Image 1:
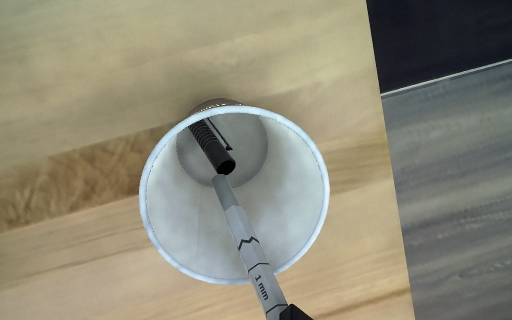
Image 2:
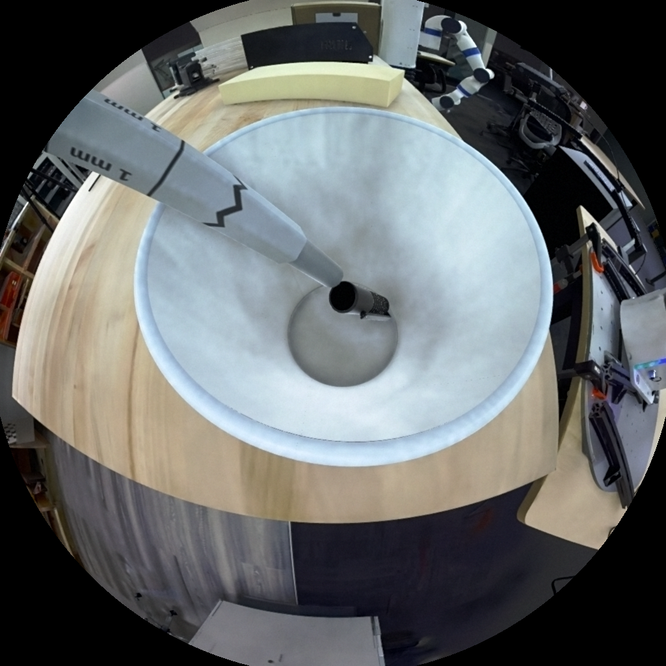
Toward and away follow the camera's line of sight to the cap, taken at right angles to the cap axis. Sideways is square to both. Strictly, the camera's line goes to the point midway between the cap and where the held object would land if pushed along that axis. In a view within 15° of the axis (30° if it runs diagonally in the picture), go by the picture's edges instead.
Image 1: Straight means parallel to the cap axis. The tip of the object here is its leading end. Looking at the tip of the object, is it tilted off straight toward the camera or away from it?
Away
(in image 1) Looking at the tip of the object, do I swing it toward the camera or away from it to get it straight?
Toward
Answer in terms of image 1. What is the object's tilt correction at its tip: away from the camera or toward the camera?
The tip needs 6° toward the camera.
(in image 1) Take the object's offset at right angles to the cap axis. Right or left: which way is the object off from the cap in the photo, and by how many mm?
Left, 7.3 mm
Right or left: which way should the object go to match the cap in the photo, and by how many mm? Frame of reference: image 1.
Right, 7.3 mm
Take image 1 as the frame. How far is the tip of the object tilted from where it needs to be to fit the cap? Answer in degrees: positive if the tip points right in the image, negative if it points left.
+7°
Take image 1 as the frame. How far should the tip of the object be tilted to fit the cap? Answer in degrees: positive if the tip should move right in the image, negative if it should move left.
-7°
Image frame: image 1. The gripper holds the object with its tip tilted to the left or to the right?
The tip is tilted to the right.
